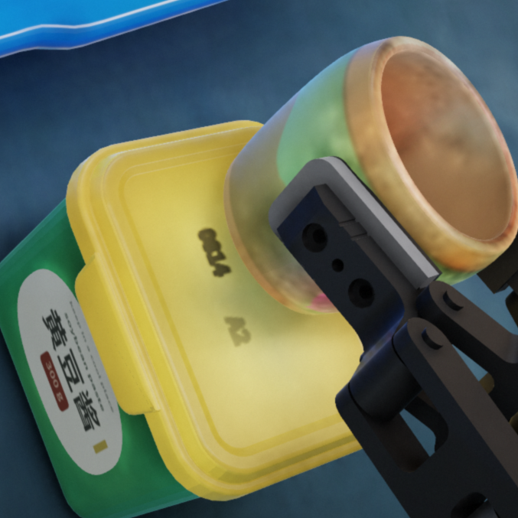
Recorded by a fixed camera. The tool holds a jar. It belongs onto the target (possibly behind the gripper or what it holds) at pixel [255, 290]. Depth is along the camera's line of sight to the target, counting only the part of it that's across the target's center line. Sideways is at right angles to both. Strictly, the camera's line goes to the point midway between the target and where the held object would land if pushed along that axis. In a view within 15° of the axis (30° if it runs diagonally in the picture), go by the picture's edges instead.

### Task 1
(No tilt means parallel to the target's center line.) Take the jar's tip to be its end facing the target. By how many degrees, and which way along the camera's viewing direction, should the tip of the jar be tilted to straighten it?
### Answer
14° away from the camera
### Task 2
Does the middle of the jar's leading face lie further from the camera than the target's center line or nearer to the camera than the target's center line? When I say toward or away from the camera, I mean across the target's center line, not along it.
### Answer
Further
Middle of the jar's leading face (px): (282, 233)
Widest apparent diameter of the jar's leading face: 179 px
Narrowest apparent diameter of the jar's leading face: 99 px
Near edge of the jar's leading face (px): (238, 260)
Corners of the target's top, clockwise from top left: (86, 156), (288, 117), (411, 413), (217, 488)
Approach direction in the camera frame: [-0.57, 0.34, 0.75]
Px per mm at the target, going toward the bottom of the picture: 4.1
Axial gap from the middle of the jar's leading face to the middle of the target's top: 5.0 mm
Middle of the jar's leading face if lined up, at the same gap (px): (266, 283)
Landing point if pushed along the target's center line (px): (271, 240)
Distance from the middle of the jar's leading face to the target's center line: 15.7 mm
